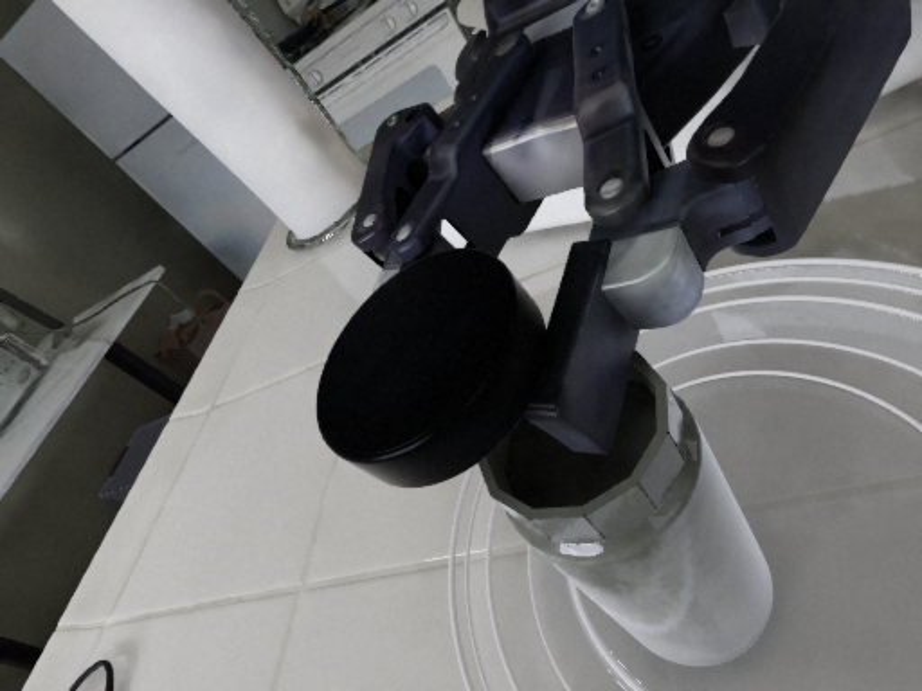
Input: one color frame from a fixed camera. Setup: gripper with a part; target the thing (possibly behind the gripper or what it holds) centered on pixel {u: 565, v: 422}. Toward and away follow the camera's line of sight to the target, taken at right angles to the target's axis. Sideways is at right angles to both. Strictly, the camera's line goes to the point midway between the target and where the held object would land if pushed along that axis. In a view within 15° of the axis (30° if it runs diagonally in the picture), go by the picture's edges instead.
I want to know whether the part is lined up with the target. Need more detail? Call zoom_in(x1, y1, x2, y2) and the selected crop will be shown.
zoom_in(240, 130, 770, 660)
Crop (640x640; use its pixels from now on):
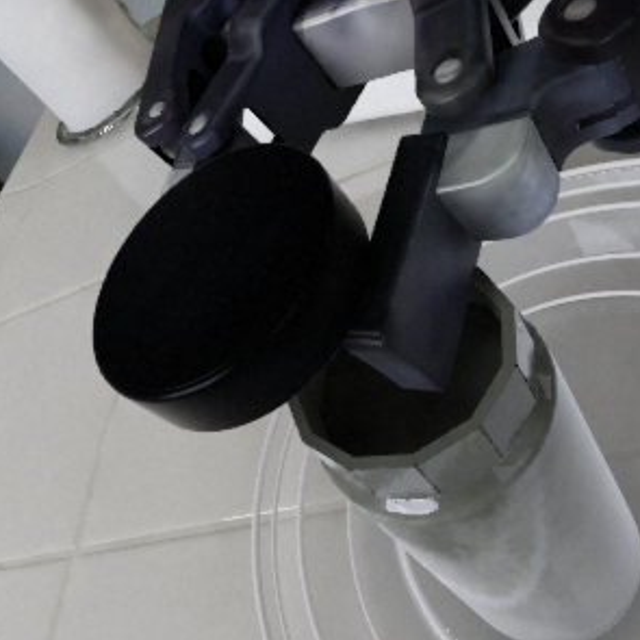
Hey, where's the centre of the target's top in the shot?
(392, 353)
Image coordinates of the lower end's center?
(245, 297)
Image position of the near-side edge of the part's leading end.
(311, 384)
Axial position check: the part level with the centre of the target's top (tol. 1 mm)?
no
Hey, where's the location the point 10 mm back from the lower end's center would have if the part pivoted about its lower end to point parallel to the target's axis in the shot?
(209, 259)
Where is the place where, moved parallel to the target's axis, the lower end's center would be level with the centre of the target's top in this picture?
(297, 353)
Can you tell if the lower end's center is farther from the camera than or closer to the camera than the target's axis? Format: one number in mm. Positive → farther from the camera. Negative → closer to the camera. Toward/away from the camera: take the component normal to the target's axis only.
14
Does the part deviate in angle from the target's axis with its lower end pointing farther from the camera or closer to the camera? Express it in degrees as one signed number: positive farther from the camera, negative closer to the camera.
2
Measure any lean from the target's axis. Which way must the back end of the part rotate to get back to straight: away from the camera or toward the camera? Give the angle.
Away from the camera, 2°
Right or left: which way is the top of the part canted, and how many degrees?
Left, 5 degrees
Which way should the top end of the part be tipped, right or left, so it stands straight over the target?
It should be tipped right.
